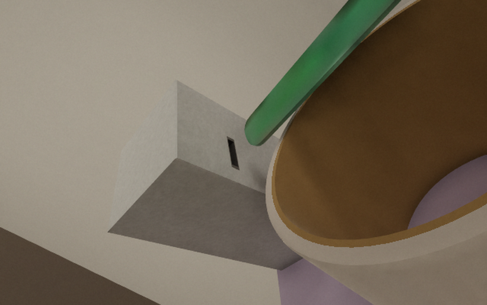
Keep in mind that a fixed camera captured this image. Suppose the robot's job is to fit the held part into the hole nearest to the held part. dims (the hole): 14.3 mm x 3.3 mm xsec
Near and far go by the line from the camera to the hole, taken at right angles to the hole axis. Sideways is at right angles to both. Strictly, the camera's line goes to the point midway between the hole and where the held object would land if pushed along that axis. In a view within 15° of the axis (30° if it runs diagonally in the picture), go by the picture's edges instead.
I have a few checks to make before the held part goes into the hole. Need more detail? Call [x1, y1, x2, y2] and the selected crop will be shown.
[200, 50, 360, 210]
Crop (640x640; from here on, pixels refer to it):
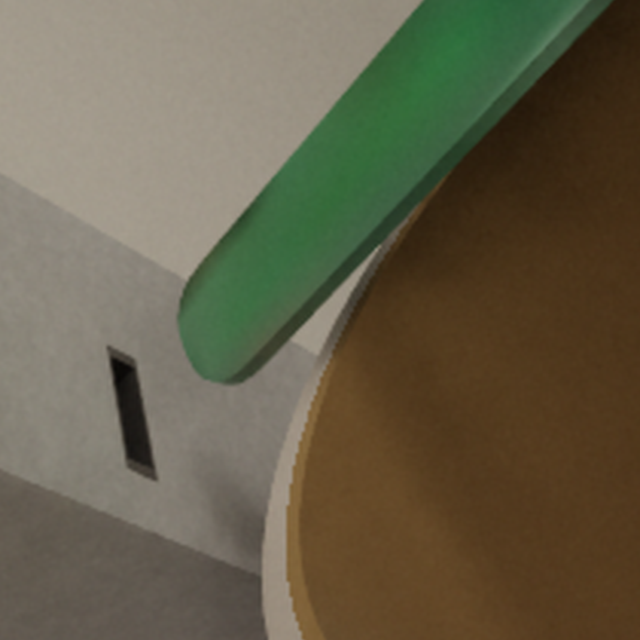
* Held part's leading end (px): (193, 355)
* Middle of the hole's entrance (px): (131, 410)
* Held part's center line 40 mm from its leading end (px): (482, 33)
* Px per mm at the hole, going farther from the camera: 5.0
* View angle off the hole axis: 60 degrees
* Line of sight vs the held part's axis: 59 degrees
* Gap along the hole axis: 9 mm
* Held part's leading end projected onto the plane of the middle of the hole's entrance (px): (134, 410)

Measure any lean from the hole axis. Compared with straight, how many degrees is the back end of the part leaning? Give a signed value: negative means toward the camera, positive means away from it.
-5°

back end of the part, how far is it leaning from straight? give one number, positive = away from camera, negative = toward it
-5°

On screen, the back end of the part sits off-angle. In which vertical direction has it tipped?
Up

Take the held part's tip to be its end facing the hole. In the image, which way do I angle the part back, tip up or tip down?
Tip up

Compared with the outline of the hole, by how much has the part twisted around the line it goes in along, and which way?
Anticlockwise, 13°.

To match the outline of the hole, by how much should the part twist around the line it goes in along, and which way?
Clockwise, 13°.

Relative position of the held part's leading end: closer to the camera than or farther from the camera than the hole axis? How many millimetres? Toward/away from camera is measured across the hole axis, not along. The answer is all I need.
0 mm
